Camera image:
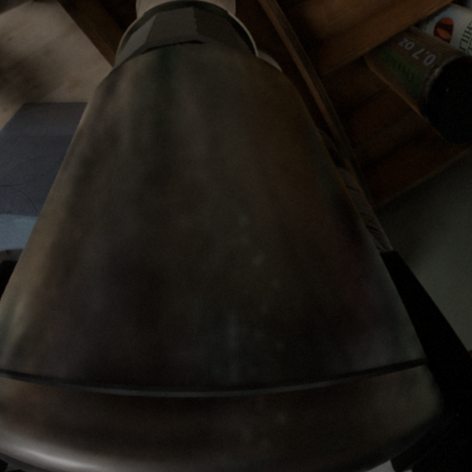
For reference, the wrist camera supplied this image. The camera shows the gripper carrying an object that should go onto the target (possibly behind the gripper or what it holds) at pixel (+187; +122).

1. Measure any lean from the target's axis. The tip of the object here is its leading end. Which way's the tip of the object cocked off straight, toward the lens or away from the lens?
Toward
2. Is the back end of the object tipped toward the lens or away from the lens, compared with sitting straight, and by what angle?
Away from the lens, 16°
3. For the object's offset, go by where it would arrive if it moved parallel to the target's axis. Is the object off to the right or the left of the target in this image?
The right
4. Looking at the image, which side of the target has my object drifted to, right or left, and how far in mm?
Right, 1.8 mm
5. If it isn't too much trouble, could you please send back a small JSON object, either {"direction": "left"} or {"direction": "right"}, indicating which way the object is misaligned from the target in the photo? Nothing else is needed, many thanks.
{"direction": "right"}
